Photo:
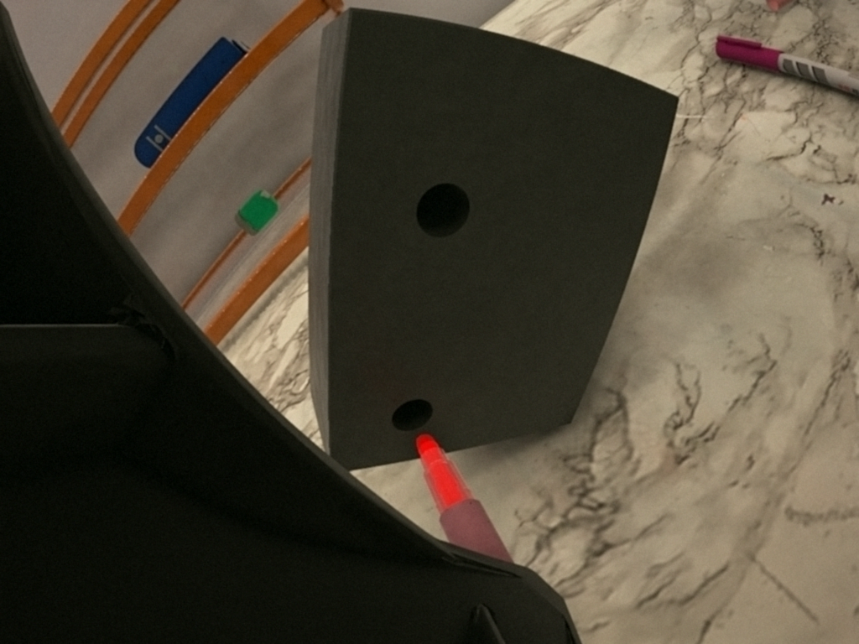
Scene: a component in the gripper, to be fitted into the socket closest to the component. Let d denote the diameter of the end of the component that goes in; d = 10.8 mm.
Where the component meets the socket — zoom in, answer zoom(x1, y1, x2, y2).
zoom(340, 380, 540, 580)
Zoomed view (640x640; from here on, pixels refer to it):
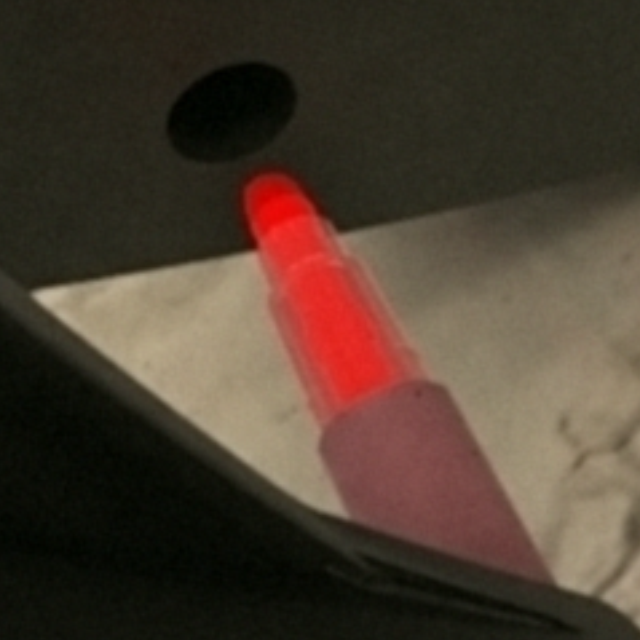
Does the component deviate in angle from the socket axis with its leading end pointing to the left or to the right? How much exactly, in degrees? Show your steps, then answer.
Leading end at x=264, y=179
30 mm back along its center line: x=406, y=464
If it were straight, that would be at x=408, y=464
The difference has a component of 1.6 px to the left
At about 13.88 px/mm, that's 1.6 / 13.88 = 0.1 mm
Its tail end leans asin(0.1 / 30) = 0° that way
Answer: 0°
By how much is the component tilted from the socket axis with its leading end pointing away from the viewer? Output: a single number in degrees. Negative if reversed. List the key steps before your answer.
Leading end at x=264, y=179
30 mm back along its center line: x=406, y=464
If it were straight, that would be at x=408, y=464
The difference has a component of 1.2 px toward the viewer
At about 5.66 px/mm, that's 1.2 / 5.66 = 0.2 mm
Its tail end leans asin(0.2 / 30) = 0° that way
Answer: 0
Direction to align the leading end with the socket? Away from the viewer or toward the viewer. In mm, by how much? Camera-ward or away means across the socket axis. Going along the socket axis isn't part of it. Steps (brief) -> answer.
Leading end at x=264, y=179, socket at x=232, y=114
Gap along the axis ≈ 2.8 mm
Pushed straight in, it lands at x=253, y=157
Its miss has a component of 47.8 px away from the viewer
Scale that way ≈ 7.55 px/mm
Offset = 47.8 / 7.55 = 6.3 mm
Answer: Toward, 6.3 mm
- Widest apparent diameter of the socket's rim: 138 px
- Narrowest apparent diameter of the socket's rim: 91 px
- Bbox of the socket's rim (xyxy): [165, 62, 296, 163]
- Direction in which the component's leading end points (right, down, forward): [-0.35, -0.52, 0.78]
